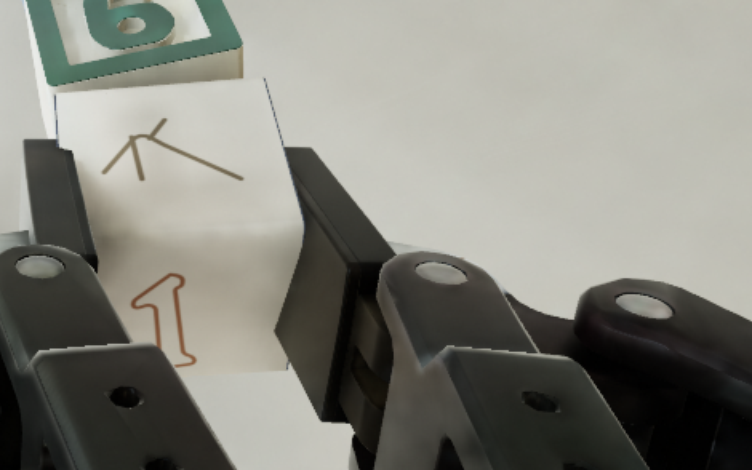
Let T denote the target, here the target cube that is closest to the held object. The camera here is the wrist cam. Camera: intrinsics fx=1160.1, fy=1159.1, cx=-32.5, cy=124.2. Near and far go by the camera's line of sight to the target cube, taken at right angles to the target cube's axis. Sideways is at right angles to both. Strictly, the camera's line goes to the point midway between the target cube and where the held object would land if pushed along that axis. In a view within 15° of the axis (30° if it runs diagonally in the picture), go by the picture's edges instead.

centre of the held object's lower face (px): (157, 158)
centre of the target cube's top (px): (153, 142)
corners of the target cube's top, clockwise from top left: (47, 87), (246, 46), (248, 191), (70, 227)
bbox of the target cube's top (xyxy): [47, 46, 248, 227]
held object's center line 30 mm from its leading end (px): (186, 309)
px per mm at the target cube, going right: 6.5
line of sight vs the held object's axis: 43.3°
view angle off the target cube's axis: 44.1°
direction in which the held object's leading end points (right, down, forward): [0.00, -0.65, 0.76]
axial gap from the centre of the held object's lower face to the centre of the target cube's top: 3.6 mm
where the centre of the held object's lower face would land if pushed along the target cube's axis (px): (152, 142)
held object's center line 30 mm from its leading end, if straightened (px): (210, 307)
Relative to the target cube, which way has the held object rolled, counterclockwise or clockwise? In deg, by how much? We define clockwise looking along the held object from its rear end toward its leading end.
clockwise, 4.0°
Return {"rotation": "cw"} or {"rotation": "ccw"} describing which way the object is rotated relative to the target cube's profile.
{"rotation": "cw"}
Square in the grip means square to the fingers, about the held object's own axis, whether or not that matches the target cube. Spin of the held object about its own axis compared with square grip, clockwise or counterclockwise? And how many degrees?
counterclockwise, 7.3°
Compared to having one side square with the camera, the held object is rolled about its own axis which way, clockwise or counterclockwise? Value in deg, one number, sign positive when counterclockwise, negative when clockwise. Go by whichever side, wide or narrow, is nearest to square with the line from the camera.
-8.1
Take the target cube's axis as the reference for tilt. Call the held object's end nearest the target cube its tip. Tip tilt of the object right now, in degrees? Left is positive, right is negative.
-6.1°
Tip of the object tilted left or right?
Right
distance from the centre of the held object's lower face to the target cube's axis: 0.2 mm
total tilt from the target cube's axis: 6.4°
